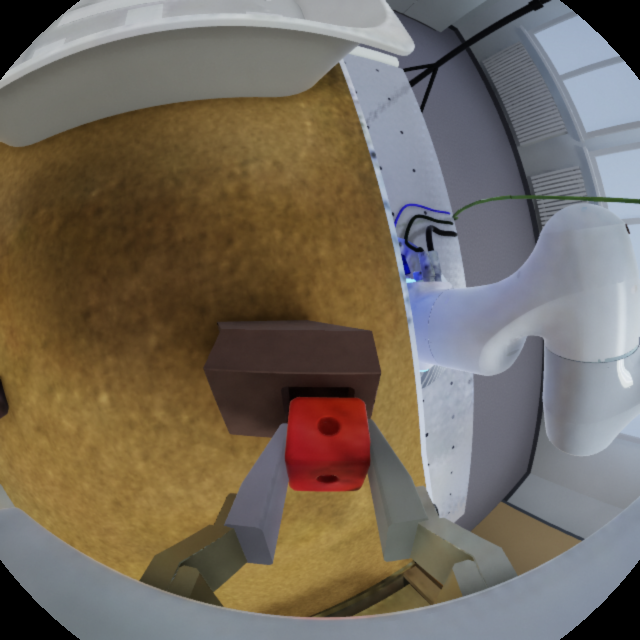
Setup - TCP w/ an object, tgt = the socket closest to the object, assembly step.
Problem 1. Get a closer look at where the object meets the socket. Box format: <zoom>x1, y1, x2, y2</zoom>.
<zoom>250, 360, 420, 530</zoom>
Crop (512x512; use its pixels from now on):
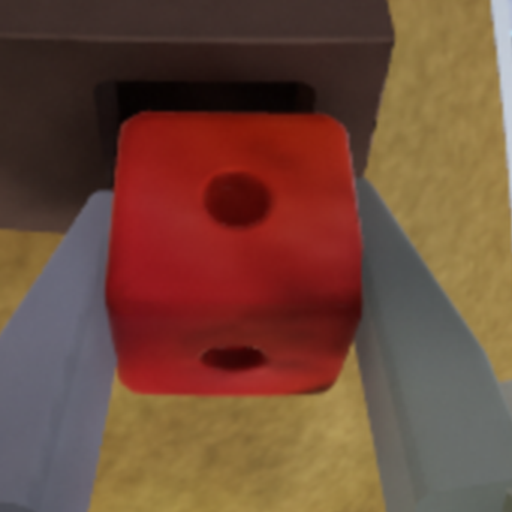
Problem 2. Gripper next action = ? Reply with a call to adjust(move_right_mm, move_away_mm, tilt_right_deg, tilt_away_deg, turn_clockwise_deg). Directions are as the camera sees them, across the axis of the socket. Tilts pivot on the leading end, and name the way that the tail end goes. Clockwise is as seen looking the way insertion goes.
adjust(-4.1, 0.2, -1, 1, -1)
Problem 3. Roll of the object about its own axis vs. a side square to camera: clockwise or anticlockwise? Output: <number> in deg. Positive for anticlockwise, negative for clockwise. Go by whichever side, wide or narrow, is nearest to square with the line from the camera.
-3
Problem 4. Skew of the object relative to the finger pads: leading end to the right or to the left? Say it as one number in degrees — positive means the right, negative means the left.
0
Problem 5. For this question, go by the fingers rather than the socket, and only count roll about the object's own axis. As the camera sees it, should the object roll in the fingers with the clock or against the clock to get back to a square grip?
against the clock
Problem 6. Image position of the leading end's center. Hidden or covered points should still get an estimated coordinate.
(229,172)
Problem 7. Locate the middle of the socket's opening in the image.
(204,149)
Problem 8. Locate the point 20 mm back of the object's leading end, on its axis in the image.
(231,277)
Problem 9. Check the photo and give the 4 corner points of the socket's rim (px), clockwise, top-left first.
(91,79), (317,81), (299,205), (110,203)
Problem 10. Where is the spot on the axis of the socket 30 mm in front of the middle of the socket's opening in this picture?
(201,310)
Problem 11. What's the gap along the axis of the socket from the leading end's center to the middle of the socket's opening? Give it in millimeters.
4.7 mm
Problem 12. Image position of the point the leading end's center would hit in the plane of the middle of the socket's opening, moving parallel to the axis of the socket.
(229,149)
